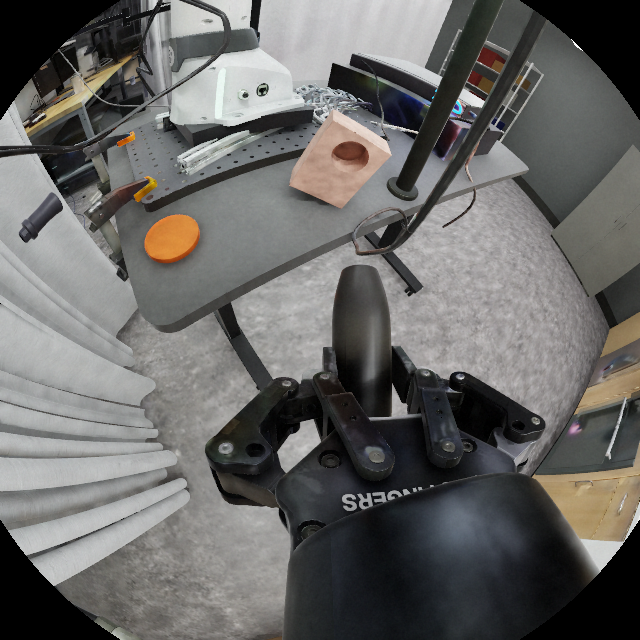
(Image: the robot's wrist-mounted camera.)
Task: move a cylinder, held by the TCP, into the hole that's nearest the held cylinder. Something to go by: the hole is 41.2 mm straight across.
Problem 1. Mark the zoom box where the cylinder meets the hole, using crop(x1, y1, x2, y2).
crop(150, 90, 540, 480)
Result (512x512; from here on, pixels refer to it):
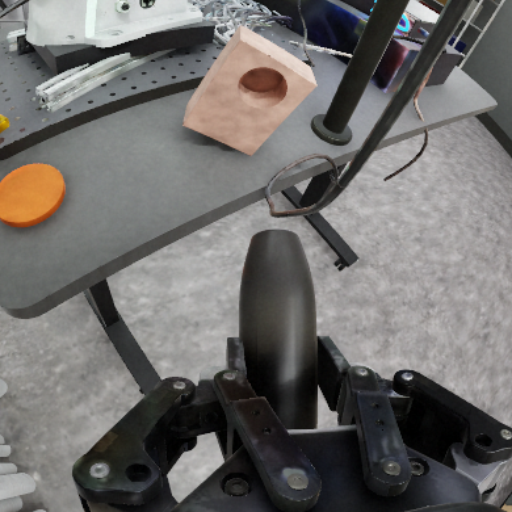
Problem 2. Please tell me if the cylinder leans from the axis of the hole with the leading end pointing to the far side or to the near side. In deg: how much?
near side, 15 degrees
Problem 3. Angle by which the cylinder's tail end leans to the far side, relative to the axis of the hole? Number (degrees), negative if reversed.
15
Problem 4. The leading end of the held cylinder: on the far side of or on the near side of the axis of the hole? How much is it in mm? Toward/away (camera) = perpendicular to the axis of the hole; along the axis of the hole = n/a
far side, 1.8 mm
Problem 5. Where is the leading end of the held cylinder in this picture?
(274, 236)
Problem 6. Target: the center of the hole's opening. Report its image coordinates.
(262, 88)
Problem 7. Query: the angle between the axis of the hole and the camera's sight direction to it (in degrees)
29 degrees
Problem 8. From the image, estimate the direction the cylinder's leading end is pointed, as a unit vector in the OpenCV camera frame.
[0.01, -0.99, 0.17]
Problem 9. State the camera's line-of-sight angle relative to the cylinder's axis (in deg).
69 degrees
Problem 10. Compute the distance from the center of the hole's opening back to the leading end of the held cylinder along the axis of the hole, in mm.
153.0 mm
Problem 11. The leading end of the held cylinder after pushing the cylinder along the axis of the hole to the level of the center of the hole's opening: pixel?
(263, 90)
